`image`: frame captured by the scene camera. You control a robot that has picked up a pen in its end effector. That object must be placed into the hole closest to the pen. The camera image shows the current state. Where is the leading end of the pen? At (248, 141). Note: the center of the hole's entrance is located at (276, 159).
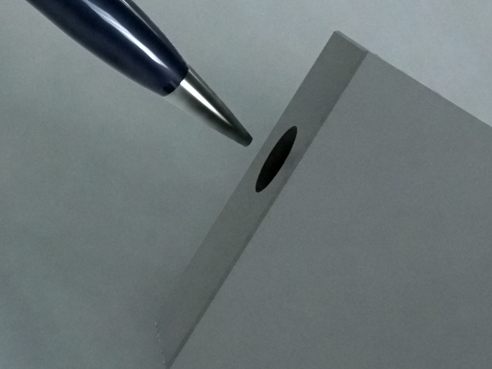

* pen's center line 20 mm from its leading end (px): (154, 63)
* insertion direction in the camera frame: [0.85, 0.52, 0.12]
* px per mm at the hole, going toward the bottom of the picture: 6.8
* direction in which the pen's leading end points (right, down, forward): [0.71, 0.61, 0.35]
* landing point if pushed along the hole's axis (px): (268, 154)
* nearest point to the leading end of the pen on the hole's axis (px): (255, 146)
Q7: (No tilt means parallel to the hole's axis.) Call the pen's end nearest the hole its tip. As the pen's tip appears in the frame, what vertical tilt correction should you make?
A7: Tip tilted up
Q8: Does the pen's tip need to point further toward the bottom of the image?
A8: No
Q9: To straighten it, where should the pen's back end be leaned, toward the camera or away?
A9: It should be leaned away from the camera.
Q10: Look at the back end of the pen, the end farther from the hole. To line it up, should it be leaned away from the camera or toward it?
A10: Away
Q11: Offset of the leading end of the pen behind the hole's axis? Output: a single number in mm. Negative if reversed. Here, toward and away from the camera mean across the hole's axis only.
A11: +6
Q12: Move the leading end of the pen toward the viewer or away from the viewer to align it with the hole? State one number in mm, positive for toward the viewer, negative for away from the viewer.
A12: +6
